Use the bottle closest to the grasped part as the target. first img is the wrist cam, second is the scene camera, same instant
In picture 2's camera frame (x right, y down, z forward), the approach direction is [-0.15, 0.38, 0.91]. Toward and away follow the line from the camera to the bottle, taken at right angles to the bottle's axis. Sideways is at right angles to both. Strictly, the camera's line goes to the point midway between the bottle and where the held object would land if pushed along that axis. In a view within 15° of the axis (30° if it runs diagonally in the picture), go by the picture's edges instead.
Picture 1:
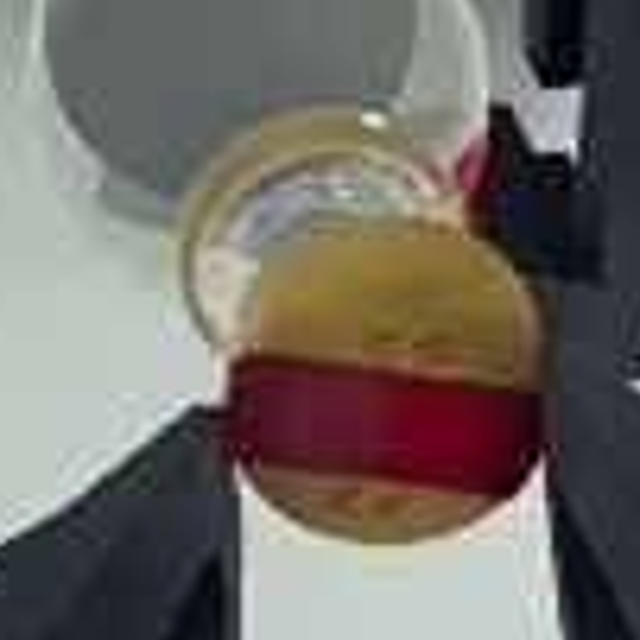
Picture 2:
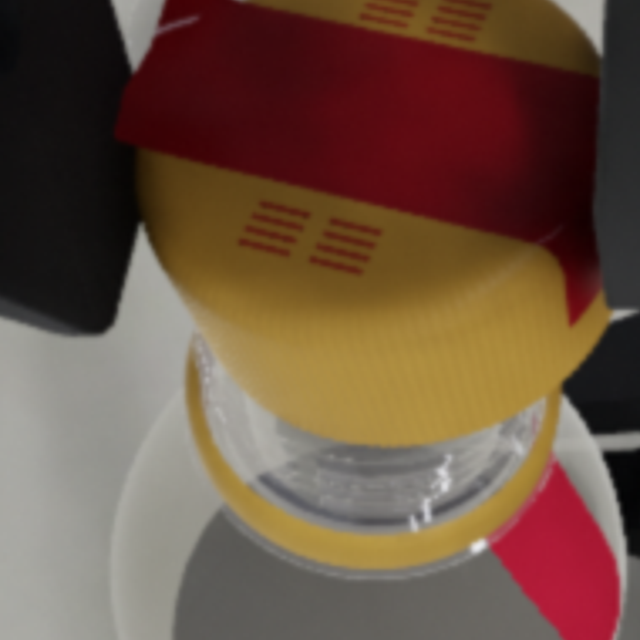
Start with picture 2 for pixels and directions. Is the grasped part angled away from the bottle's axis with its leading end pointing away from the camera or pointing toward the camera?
Toward

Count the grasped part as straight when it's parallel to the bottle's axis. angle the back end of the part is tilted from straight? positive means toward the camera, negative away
-2°

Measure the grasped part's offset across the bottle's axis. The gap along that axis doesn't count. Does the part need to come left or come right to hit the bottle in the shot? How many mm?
Left, 2.2 mm

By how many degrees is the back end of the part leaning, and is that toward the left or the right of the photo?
13°, toward the left.

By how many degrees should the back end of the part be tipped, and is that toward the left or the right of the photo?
13°, toward the right.
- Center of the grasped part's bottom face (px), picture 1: (385, 349)
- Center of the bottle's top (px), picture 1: (351, 327)
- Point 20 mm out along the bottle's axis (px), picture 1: (399, 443)
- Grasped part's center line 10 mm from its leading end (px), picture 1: (386, 410)
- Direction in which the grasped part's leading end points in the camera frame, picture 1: [0.06, -0.56, 0.82]
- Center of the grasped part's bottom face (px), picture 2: (410, 253)
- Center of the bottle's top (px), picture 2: (377, 297)
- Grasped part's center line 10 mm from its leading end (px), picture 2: (380, 153)
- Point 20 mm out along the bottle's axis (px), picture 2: (382, 103)
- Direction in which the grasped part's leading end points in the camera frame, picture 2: [0.07, 0.40, 0.91]
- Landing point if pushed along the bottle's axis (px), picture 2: (407, 297)
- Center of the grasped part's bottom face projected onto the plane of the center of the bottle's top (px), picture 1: (372, 320)
